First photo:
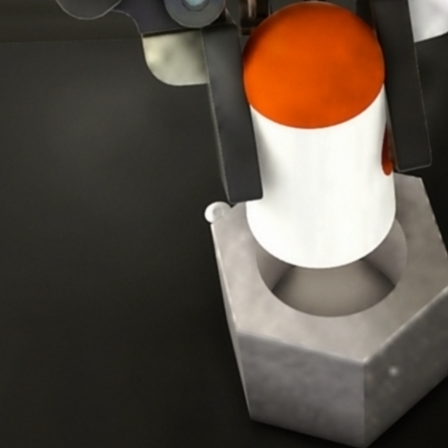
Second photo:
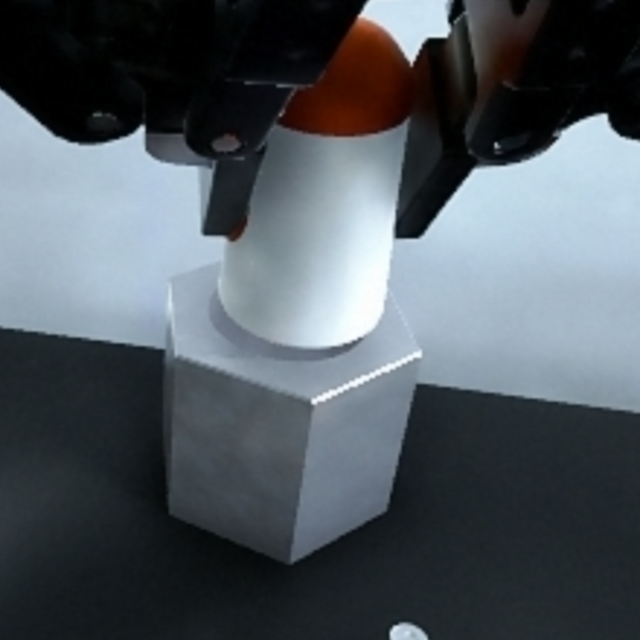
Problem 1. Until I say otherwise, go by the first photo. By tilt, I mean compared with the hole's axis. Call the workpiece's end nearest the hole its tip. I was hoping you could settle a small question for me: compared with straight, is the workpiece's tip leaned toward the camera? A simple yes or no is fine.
Yes

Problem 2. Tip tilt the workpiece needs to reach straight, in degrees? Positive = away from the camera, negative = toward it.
+4°

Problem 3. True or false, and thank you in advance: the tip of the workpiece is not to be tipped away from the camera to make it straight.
False

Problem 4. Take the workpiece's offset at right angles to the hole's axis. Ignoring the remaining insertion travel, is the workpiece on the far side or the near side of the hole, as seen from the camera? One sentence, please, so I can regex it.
It is on the far side.

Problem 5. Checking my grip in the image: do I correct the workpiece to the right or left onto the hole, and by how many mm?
Right, 1.9 mm
